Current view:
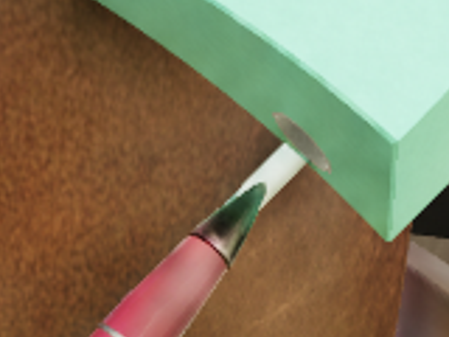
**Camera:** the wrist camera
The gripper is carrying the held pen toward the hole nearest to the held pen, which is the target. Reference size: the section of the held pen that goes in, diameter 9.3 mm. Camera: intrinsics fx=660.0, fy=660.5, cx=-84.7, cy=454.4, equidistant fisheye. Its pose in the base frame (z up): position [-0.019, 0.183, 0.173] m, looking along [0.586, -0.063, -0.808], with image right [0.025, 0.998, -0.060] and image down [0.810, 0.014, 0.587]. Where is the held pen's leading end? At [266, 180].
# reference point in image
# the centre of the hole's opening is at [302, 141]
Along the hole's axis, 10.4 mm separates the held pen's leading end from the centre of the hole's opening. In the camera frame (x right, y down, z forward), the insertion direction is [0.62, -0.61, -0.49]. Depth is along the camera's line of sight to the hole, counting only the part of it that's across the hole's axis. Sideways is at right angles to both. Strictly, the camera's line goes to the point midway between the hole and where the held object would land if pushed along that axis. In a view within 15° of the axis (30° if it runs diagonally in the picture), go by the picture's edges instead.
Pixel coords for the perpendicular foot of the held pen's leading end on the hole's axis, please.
[261, 181]
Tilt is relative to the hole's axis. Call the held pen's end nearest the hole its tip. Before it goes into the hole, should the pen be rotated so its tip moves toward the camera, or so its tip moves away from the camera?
It should be rotated so its tip moves toward the camera.
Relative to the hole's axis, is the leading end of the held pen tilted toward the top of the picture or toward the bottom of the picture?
Up
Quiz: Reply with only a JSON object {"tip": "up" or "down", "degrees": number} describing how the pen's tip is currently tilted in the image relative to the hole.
{"tip": "up", "degrees": 5}
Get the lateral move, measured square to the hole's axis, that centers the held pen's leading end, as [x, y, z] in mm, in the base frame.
[1.1, 1.3, -4.5]
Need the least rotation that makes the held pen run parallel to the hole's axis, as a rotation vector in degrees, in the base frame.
[12, 14, 3]
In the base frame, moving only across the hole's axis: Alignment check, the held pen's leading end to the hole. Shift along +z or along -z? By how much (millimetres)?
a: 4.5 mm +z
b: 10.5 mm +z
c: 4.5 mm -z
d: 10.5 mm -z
c
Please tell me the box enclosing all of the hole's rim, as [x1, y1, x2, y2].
[276, 114, 328, 168]
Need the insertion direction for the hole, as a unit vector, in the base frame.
[-0.77, 0.64, 0.00]
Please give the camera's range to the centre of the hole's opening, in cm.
12.0 cm
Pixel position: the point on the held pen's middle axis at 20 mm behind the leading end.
[195, 267]
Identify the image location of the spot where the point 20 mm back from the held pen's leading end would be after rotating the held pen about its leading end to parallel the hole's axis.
[182, 262]
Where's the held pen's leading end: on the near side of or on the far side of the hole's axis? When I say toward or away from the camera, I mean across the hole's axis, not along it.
Near side
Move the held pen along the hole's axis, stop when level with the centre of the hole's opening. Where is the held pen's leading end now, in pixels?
[308, 139]
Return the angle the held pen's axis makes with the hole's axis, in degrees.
18
